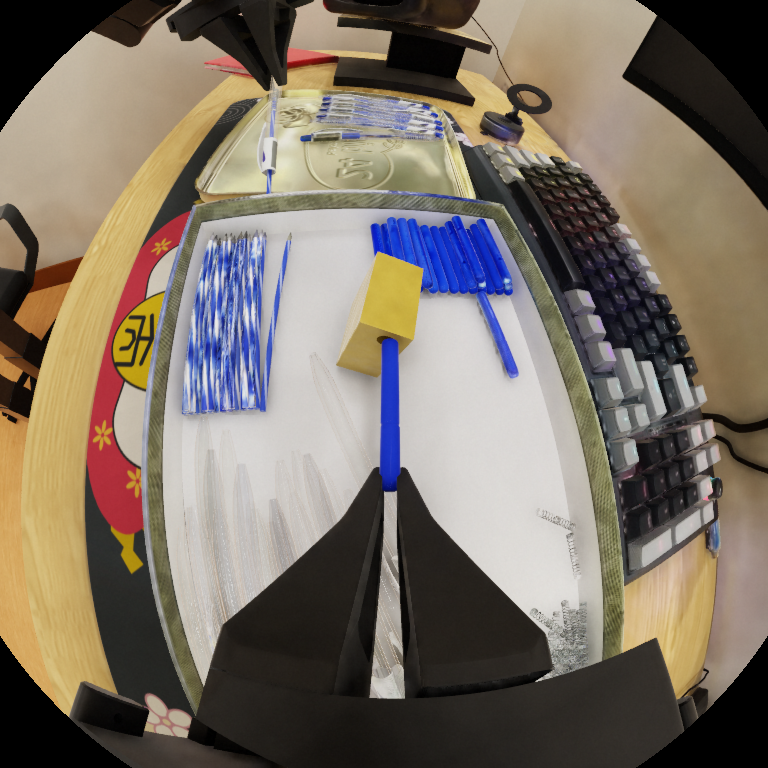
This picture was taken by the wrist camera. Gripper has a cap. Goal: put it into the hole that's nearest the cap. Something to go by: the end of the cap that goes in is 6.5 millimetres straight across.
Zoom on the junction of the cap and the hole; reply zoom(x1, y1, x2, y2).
zoom(340, 300, 460, 420)
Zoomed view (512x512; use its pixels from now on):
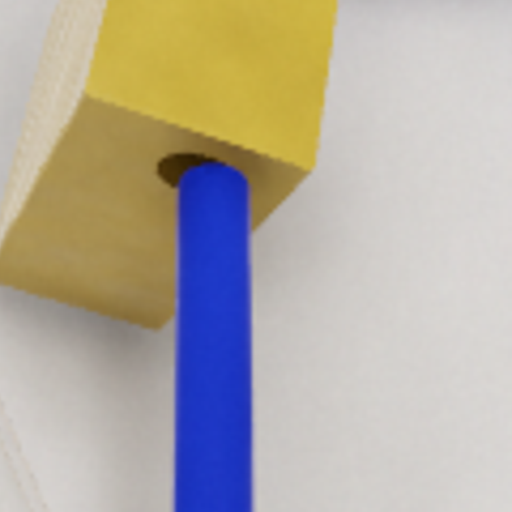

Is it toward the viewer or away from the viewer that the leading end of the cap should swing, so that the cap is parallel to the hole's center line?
Toward

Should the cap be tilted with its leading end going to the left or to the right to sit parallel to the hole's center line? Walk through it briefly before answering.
Leading end at [213, 183]
30 mm back along its center line: [213, 491]
If it were straight, that would be at [155, 498]
The difference has a component of 54.5 px to the right
At about 12.37 px/mm, that's 54.5 / 12.37 = 4.4 mm
Its tail end leans asin(4.4 / 30) = 8° that way, so its leading end points to the left
=> Right

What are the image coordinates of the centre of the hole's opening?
[196, 174]

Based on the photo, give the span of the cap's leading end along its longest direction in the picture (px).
73 px

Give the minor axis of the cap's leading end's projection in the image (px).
42 px

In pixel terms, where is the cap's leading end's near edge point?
[216, 161]

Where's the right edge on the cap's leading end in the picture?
[249, 185]

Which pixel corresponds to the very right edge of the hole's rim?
[236, 182]

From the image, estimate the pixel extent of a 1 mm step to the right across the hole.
11.0

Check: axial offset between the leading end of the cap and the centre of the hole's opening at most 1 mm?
Yes

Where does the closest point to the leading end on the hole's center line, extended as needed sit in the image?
[194, 180]

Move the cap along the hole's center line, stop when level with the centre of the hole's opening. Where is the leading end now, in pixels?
[214, 177]

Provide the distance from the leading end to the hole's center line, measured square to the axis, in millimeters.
1.7 mm
